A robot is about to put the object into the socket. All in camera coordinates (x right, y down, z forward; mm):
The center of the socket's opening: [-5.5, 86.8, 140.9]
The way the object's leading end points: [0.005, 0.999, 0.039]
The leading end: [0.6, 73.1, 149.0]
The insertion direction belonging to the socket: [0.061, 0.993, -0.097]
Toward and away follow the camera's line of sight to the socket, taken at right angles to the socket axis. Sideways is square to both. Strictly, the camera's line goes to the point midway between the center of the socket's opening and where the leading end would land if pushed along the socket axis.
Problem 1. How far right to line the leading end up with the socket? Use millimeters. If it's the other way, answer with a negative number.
-7.2

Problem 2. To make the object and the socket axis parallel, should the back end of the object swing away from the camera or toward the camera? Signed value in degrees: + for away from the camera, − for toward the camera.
8

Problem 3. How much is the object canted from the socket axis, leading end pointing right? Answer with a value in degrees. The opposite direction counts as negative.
-3

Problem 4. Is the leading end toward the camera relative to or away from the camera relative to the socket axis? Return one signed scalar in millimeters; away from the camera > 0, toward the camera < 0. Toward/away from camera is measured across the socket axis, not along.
6.4
